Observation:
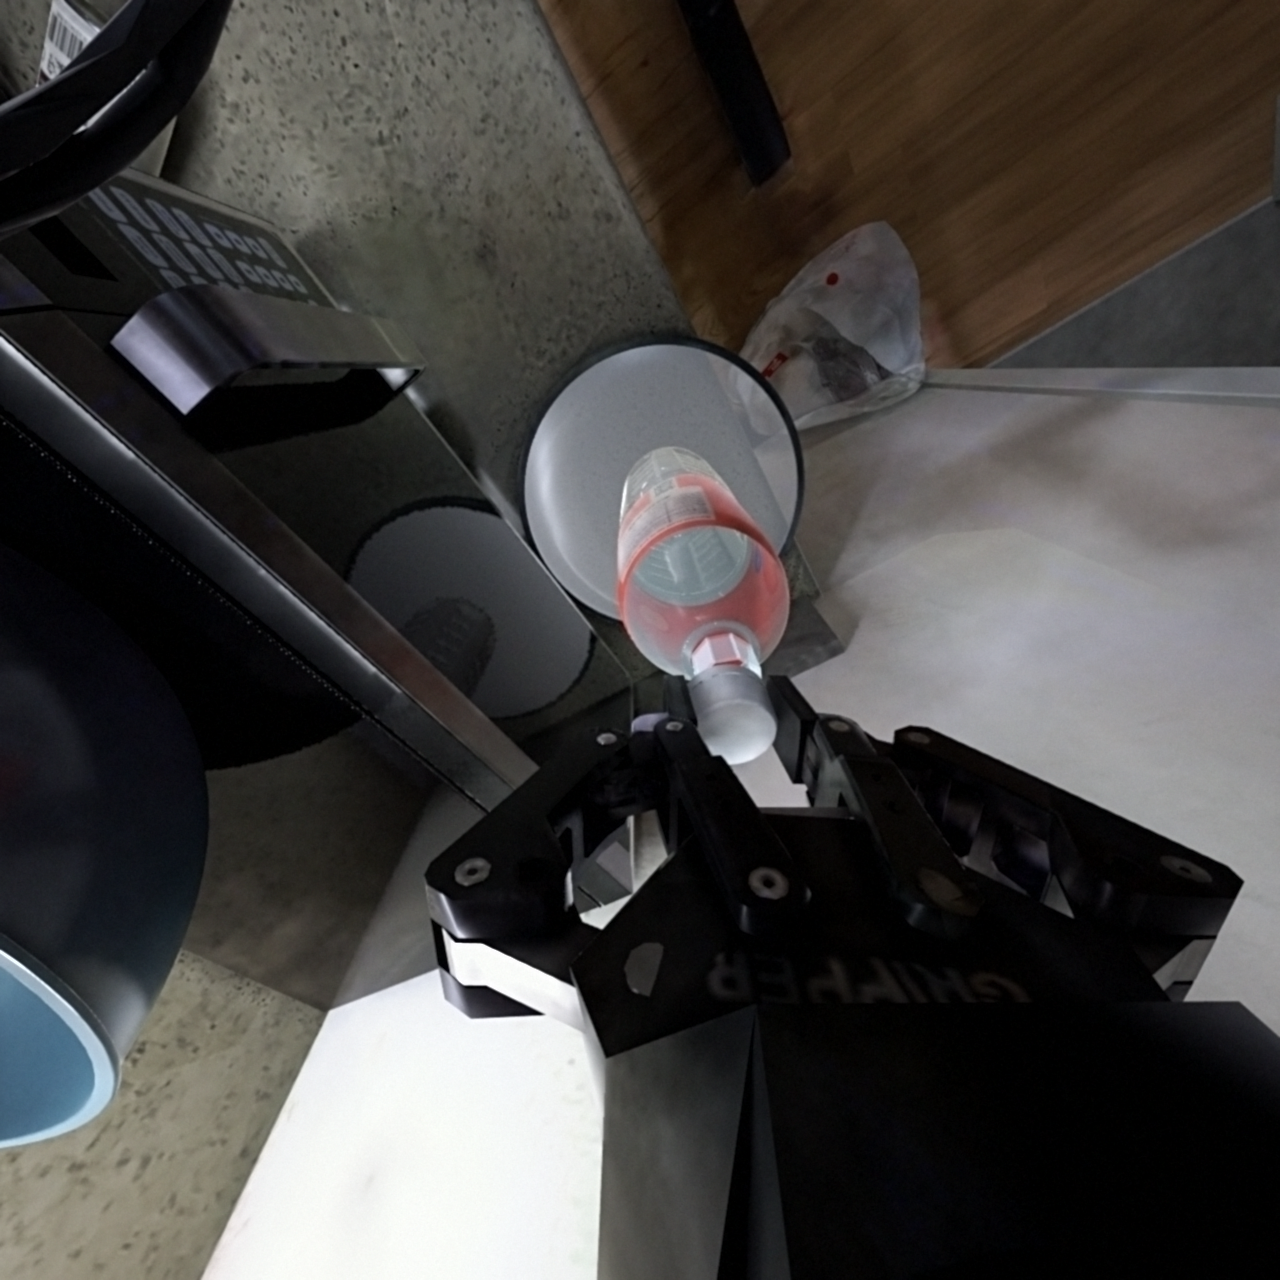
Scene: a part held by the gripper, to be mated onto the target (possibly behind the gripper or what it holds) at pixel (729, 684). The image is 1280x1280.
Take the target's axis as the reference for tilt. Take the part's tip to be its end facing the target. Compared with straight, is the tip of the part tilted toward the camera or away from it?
The tip is tilted 3° toward the camera.
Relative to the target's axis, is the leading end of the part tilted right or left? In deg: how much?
0°
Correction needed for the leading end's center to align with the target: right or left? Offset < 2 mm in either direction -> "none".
Right
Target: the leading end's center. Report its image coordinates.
x=723, y=697
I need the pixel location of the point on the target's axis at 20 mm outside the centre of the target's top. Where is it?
x=739, y=719
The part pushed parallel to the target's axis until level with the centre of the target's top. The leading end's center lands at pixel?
x=722, y=691
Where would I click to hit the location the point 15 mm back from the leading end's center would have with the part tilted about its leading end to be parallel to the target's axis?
x=730, y=723
